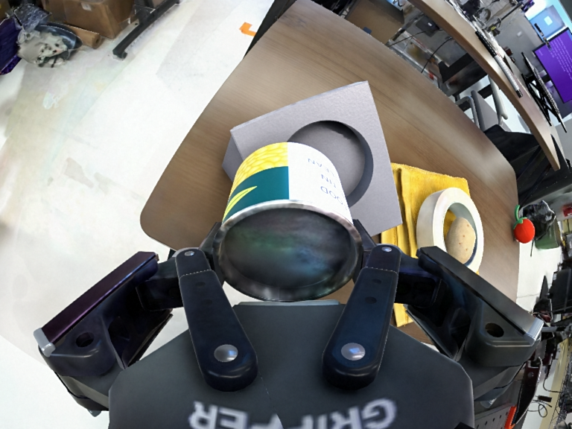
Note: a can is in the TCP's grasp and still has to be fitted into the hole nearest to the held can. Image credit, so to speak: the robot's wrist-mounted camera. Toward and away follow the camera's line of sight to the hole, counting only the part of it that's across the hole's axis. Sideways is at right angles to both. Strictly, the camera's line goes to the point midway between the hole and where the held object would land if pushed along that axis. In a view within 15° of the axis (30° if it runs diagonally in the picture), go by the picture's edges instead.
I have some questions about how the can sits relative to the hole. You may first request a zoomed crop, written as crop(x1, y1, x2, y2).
crop(130, 10, 460, 340)
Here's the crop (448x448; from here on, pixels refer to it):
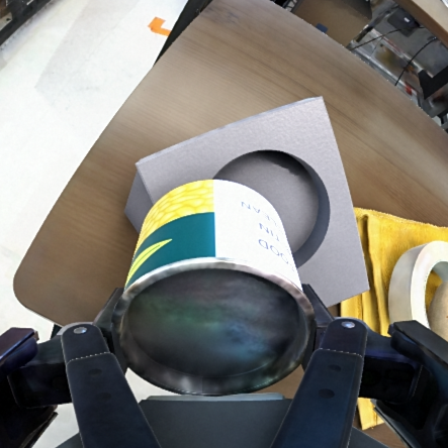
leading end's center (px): (212, 245)
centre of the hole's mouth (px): (267, 217)
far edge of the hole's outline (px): (293, 270)
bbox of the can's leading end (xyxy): [140, 179, 284, 298]
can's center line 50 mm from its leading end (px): (213, 330)
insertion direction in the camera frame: [-0.08, -0.41, 0.91]
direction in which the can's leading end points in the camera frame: [0.00, -0.63, 0.78]
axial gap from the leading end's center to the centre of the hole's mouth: 12.7 mm
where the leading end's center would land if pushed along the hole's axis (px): (210, 236)

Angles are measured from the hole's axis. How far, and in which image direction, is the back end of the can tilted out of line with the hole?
10.6° to the left

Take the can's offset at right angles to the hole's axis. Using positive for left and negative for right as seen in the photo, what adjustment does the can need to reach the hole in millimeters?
-28.1 mm

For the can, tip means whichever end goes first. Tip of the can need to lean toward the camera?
No

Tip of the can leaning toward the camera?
Yes
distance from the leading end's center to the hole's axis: 28.5 mm
